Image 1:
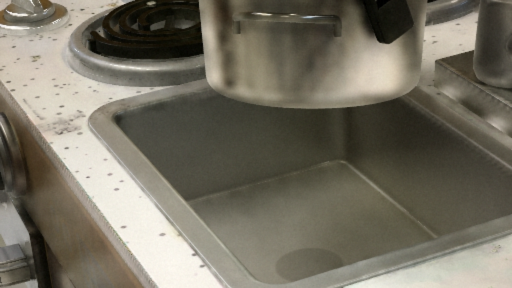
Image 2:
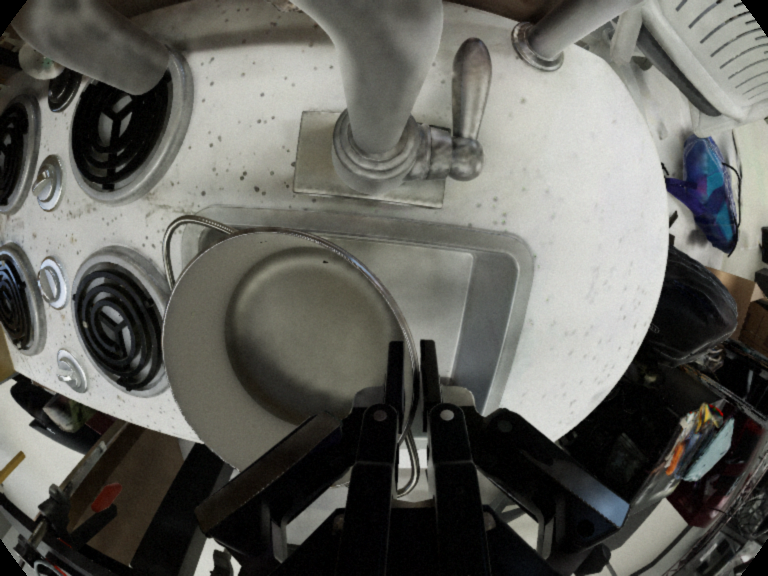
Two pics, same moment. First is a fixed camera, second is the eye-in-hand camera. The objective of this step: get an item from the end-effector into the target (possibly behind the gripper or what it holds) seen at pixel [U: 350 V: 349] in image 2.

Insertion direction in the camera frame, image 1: [0.07, 0.90, 0.44]
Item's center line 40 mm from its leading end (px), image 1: (312, 18)
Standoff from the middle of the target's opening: 23.6 mm

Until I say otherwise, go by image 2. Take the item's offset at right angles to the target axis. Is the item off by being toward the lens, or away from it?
Toward the lens, 11.2 mm.

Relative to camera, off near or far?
Near
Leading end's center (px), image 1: (312, 90)
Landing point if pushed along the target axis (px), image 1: (315, 128)
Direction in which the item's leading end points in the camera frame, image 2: [0.08, -0.10, 0.99]
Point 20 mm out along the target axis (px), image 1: (310, 119)

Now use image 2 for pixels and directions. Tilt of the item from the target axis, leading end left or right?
Right

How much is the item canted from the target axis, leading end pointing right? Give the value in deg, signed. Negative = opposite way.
10.6

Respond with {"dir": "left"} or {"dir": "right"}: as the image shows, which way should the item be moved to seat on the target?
{"dir": "right"}

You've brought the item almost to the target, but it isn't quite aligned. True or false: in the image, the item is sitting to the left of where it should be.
True

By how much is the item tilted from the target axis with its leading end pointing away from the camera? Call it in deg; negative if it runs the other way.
7.1

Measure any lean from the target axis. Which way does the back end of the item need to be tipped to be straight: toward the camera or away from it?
The back end needs to be tipped away from the camera.
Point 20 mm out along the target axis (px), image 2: (349, 363)
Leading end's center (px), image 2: (310, 341)
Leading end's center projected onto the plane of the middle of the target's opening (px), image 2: (315, 327)
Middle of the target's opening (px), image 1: (312, 152)

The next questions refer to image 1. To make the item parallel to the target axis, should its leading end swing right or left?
Right

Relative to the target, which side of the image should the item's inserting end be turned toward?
Right
